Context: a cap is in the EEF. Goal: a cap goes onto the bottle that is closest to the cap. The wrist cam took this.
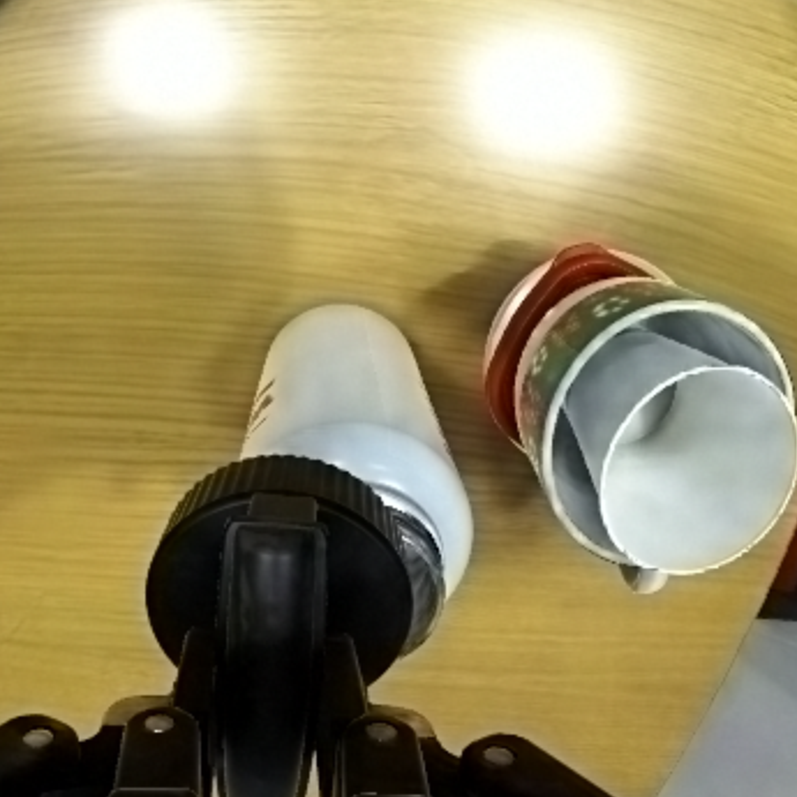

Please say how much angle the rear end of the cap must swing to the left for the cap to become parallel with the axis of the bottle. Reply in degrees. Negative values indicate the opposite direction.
0
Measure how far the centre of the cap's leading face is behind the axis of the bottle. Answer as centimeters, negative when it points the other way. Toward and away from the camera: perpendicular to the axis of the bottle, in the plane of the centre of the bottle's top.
-2.69
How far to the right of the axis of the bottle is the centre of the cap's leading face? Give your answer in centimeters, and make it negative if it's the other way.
-2.11
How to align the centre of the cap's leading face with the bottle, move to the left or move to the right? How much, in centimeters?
2.11 cm right
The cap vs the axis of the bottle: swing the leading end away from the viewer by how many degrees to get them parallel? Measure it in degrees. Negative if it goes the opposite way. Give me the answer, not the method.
-1
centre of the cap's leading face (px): (283, 566)
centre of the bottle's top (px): (353, 603)
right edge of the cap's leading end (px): (406, 569)
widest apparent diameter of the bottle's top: 181 px
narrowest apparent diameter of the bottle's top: 146 px
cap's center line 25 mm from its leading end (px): (277, 620)
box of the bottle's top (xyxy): [263, 524, 443, 670]
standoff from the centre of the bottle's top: 2.01 cm
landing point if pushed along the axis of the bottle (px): (287, 529)
